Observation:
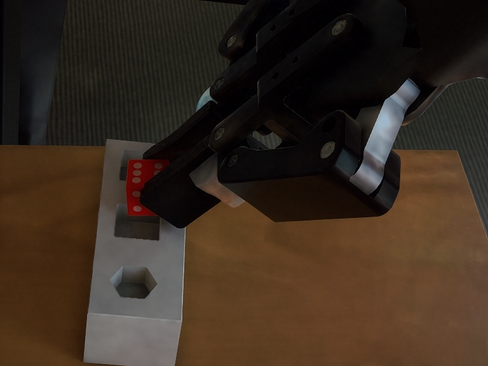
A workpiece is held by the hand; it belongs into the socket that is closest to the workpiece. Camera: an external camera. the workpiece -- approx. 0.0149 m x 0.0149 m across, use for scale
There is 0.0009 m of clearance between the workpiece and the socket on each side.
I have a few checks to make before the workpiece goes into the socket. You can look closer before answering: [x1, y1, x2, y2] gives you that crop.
[80, 160, 200, 280]
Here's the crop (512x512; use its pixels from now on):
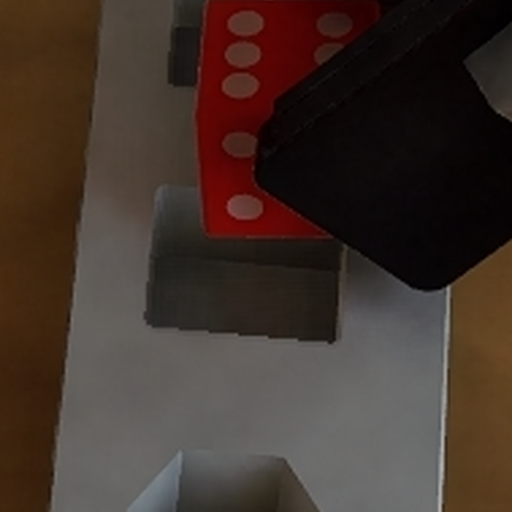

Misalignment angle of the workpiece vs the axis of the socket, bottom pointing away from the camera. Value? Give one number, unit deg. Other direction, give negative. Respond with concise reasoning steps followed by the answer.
If it were straight, the workpiece would be seen about 44° from end-on
It's seen about 45° from end-on
Its tail end leans 45 - 44 = 1° further from the camera, so its bottom points nearer to the camera
Final answer: -1

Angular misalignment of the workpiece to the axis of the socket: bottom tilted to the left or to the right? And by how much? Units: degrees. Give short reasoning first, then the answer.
Bottom at [294, 179]
10 mm back along its center line: [290, 96]
If it were straight, that would be at [305, 97]
The difference has a component of 14.9 px to the left
At about 11.83 px/mm, that's 14.9 / 11.83 = 1.3 mm
Its tail end leans asin(1.3 / 10) = 7° that way, so its bottom points to the right
Final answer: right, 7°

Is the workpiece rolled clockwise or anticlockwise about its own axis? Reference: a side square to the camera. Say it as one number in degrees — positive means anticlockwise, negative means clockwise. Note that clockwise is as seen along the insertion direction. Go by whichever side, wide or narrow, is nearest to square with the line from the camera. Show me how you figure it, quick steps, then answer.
Across its bottom, its midline runs from [208, 178] to [381, 179]
Square to the camera, that would run from [208, 184] to [381, 174]
So it's rolled about 5° clockwise
Final answer: -5

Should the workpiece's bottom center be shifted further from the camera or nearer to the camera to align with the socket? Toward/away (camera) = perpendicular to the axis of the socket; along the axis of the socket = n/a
nearer

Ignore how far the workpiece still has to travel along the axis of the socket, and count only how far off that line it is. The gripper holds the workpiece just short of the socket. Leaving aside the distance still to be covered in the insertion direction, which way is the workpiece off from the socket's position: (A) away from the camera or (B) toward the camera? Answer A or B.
A
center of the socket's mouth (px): [248, 263]
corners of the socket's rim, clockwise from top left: [156, 183], [349, 201], [341, 344], [143, 325]
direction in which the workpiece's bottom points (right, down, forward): [-0.01, 0.71, 0.70]
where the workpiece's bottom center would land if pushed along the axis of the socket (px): [291, 208]
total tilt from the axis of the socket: 7°
